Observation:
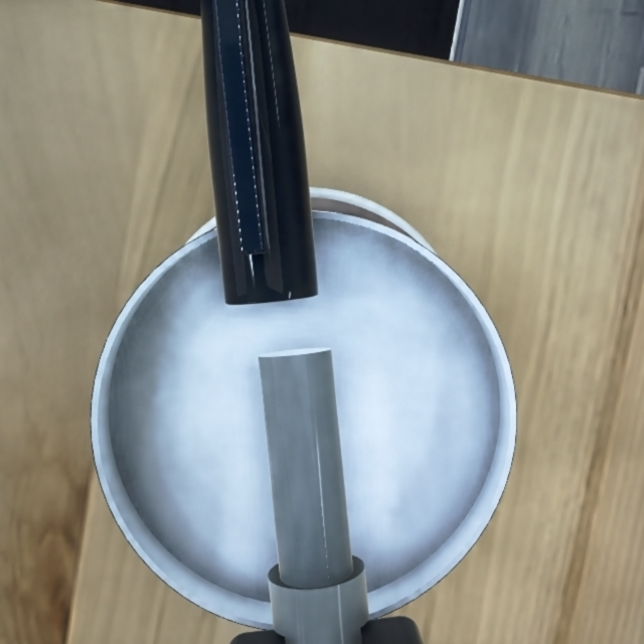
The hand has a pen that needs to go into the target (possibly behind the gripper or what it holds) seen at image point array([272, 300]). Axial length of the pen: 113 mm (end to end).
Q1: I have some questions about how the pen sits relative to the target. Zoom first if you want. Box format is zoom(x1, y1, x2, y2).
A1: zoom(120, 240, 470, 590)
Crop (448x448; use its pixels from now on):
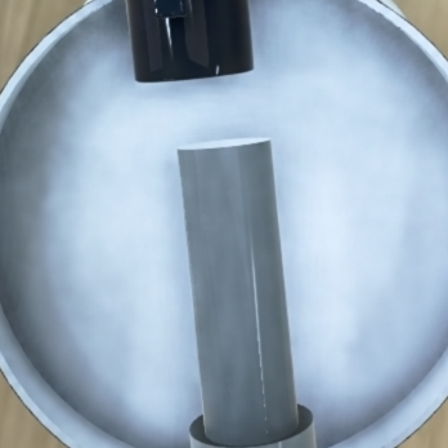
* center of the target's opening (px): (195, 76)
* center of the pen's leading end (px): (223, 143)
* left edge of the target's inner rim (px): (144, 81)
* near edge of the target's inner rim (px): (194, 78)
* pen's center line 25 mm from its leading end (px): (249, 405)
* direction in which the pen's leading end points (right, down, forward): [-0.10, -0.99, -0.04]
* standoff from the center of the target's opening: 6.1 mm
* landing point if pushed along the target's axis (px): (217, 78)
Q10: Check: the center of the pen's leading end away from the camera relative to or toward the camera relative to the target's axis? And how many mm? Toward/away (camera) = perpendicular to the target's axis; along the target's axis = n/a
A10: Unclear from this view: probably between 15.0 mm toward and 1.0 mm toward. I'd look again from closer, or from another side.
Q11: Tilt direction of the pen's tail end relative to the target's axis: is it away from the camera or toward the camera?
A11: toward
